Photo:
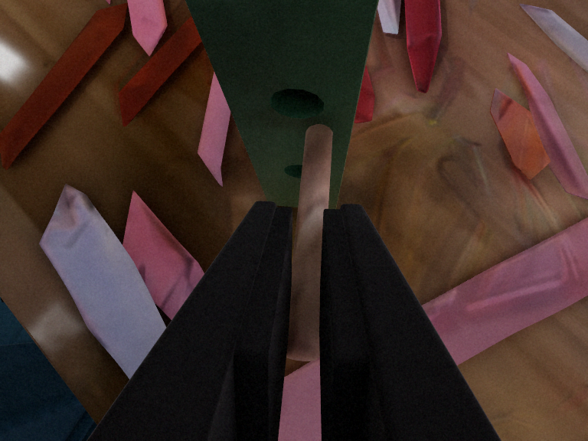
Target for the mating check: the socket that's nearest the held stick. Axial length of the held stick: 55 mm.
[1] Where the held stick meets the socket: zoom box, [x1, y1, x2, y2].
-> [220, 10, 440, 230]
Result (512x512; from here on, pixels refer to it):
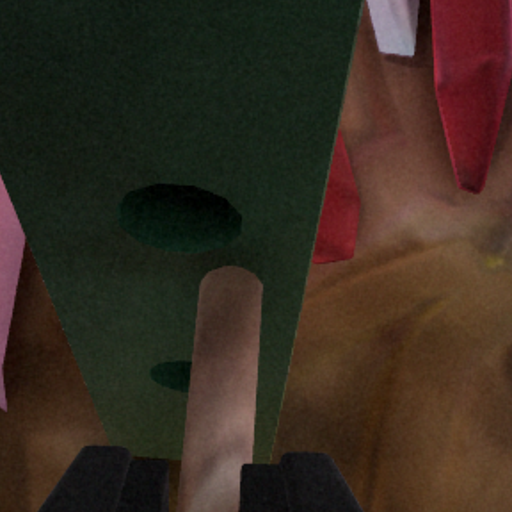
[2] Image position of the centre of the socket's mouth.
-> [178, 220]
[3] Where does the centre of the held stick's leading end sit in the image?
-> [231, 284]
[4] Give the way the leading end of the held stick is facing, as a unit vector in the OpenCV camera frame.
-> [0.09, -0.87, 0.49]
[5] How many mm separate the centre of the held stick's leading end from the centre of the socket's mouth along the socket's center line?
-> 2.4 mm
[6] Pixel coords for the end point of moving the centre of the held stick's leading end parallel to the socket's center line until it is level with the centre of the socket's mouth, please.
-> [233, 264]
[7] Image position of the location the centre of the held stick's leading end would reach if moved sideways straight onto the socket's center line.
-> [176, 242]
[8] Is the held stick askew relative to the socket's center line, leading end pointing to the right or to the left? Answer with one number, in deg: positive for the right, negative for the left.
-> 0
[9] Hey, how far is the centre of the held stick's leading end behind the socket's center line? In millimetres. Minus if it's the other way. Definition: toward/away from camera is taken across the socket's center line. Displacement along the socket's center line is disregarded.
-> 7.8
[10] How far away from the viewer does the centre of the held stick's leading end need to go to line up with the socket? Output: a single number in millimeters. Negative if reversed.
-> -7.8
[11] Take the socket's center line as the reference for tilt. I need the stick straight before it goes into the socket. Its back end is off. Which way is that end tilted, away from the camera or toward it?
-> Toward the camera.
